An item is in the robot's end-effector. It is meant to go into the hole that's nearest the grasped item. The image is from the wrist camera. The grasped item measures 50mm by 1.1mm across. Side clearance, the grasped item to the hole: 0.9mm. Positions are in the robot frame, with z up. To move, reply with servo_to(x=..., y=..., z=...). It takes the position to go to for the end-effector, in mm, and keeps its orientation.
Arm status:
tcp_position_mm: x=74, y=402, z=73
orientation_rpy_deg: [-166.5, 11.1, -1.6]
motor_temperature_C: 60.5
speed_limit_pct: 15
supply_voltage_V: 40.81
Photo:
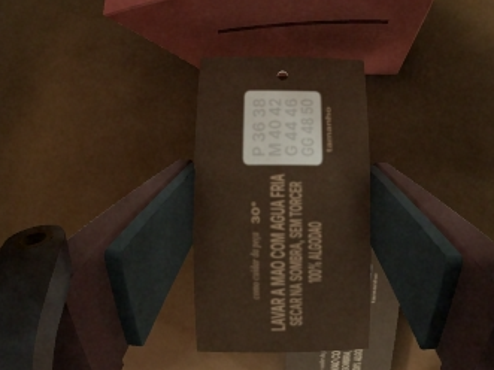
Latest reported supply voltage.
40.81 V
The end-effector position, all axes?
x=74, y=402, z=73
